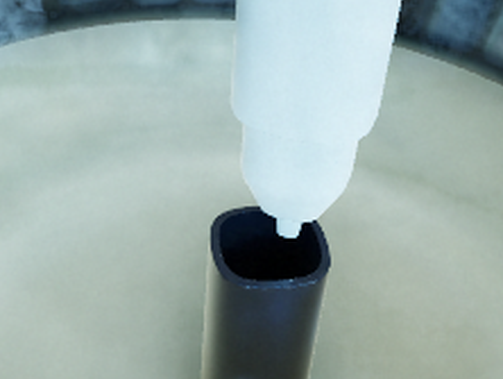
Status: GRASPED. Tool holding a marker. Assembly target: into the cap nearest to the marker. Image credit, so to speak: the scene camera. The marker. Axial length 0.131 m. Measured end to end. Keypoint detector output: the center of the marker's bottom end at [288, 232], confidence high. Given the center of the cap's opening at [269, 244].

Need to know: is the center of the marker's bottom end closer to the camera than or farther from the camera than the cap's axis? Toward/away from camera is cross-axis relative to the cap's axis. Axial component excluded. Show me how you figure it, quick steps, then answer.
Bottom at [288, 232], cap at [269, 244]
Gap along the axis ≈ 4.6 mm
Pushed straight in, it lands at [285, 255]
Its miss has a component of 9.2 px closer to the camera
Scale that way ≈ 4.62 px/mm
Offset = 9.2 / 4.62 = 2.0 mm
Answer: Closer
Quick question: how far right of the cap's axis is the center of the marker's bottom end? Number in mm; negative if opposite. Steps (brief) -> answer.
Bottom at [288, 232], cap at [269, 244]
Gap along the axis ≈ 4.6 mm
Pushed straight in, it lands at [285, 255]
Its miss has a component of 16.5 px right
Scale that way ≈ 6.71 px/mm
Offset = 16.5 / 6.71 = 2.5 mm
Answer: 2.5
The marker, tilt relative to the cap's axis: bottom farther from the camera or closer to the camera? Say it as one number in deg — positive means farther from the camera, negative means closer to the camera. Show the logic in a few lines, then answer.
Bottom at [288, 232]
30 mm back along its center line: [310, 62]
If it were straight, that would be at [311, 51]
The difference has a component of 9.8 px closer to the camera
At about 4.33 px/mm, that's 9.8 / 4.33 = 2.3 mm
Its top leans asin(2.3 / 30) = 4° that way, so its bottom points farther from the camera
Answer: 4
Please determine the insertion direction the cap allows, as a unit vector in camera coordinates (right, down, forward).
[-0.07, 0.74, 0.67]
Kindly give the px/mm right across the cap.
6.7
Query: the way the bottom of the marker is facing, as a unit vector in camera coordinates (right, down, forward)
[-0.06, 0.69, 0.72]
